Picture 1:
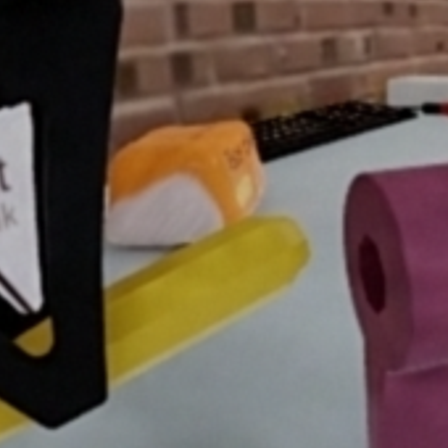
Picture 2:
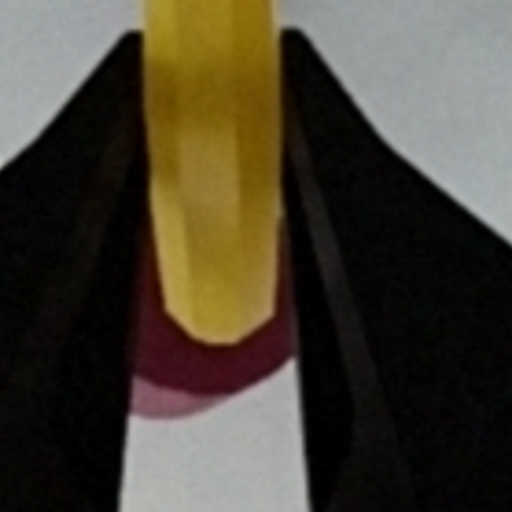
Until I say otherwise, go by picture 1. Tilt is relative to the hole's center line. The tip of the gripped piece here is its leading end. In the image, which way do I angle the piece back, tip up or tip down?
Tip down

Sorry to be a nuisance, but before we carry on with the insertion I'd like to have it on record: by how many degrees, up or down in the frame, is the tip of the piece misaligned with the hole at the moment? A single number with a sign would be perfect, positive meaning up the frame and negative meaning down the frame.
+18°

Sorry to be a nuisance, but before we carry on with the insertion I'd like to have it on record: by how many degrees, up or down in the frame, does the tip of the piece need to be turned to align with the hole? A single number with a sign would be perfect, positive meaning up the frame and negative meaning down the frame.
-18°

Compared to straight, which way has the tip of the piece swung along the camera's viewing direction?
Away from the camera

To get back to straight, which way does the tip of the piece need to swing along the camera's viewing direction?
Toward the camera

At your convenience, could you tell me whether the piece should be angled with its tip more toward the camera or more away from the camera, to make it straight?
Toward

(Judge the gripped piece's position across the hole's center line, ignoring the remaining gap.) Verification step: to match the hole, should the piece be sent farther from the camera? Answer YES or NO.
YES

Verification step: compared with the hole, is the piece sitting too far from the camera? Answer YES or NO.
NO

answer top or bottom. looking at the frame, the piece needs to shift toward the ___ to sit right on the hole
bottom
